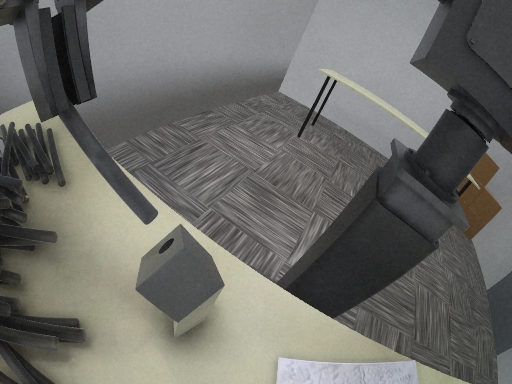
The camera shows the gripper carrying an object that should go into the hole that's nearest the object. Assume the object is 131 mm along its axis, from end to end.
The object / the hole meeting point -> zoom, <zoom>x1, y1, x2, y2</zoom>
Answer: <zoom>120, 170, 230, 280</zoom>
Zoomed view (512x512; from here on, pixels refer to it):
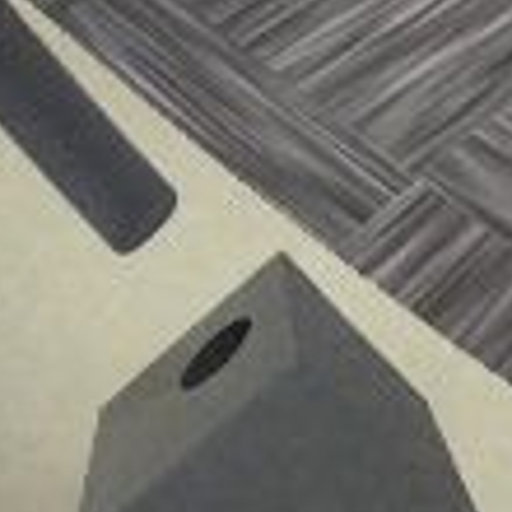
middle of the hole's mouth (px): x=215, y=353

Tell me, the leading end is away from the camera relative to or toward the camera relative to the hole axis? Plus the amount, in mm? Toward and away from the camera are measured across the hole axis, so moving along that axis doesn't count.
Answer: Hard to tell from this view: probably between 10.0 mm toward and 0.0 mm. I'd look again from closer, or from another side.

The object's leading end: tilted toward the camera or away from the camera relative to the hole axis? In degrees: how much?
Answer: 4° toward
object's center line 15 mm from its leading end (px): x=72, y=142
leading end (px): x=154, y=230
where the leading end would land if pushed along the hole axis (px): x=246, y=329
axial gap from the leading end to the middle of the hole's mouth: 17.6 mm
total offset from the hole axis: 5.9 mm
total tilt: 4°
